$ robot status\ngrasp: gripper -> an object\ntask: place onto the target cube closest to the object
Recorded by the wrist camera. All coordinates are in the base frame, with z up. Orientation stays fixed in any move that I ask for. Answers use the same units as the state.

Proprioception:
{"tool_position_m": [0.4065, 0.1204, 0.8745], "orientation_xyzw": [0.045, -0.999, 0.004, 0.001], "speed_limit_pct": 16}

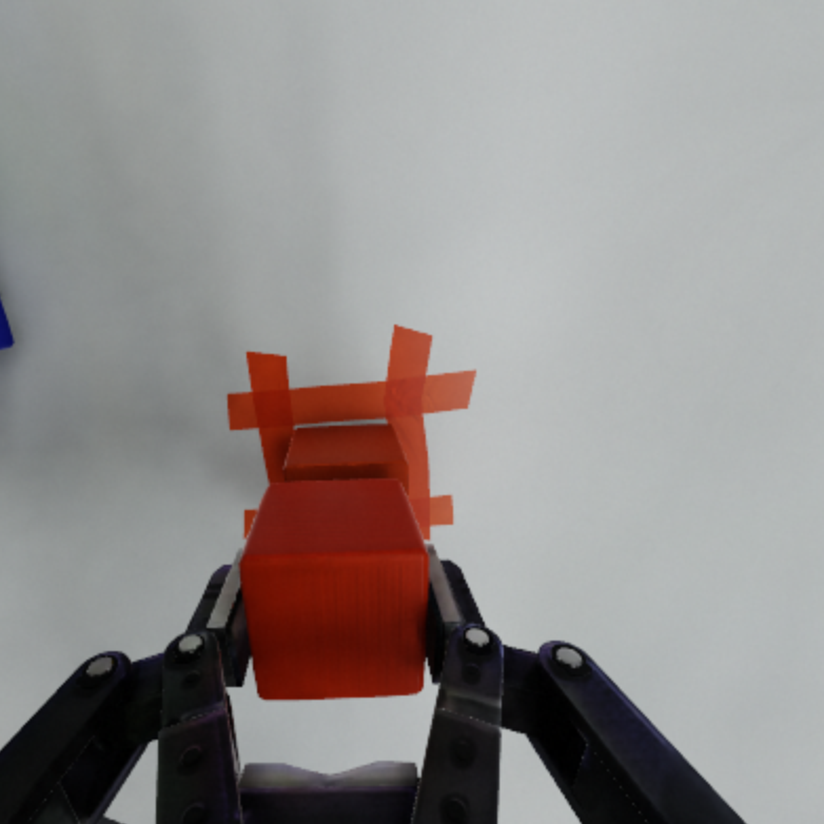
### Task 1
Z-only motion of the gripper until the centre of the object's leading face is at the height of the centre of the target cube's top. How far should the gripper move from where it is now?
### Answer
[0.0000, 0.0000, -0.0099]

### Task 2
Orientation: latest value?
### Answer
[0.045, -0.999, 0.004, 0.001]

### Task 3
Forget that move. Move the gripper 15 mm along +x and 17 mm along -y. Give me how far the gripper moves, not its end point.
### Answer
[0.0150, -0.0170, 0.0000]
